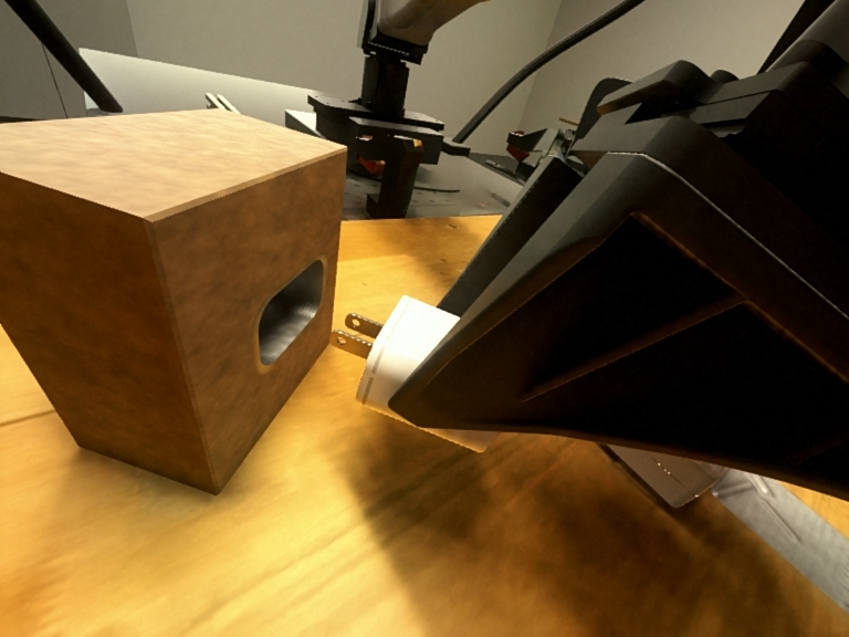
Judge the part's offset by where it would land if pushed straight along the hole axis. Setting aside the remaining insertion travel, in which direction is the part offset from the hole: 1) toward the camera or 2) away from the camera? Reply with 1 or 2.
1

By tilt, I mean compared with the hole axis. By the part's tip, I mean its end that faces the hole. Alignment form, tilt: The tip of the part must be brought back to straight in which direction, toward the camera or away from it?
The tip must be brought back 2° away from the camera.

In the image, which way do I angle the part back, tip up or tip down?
Tip down

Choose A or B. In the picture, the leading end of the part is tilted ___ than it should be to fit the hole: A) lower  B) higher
B

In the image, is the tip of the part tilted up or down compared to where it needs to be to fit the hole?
up

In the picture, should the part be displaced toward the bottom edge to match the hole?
No

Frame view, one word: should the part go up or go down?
up
